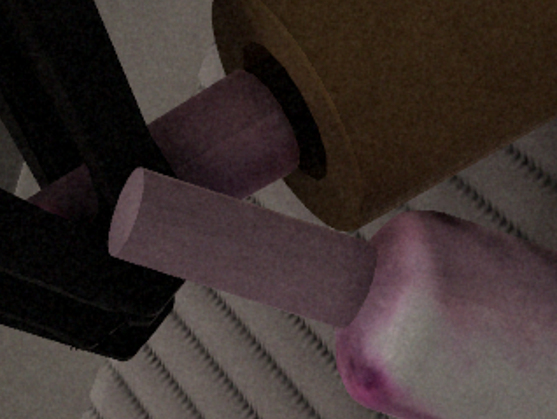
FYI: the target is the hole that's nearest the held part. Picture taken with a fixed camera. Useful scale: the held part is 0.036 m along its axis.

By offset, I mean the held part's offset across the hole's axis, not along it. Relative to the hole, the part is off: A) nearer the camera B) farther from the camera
B
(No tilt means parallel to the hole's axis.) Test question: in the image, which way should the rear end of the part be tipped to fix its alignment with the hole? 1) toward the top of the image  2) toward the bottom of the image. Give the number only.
1
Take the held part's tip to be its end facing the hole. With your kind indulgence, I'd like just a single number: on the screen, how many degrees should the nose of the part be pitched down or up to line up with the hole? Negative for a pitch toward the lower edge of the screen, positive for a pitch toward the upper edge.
-2°
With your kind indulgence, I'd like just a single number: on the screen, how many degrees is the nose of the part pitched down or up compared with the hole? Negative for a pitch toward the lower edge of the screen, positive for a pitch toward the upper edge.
+2°
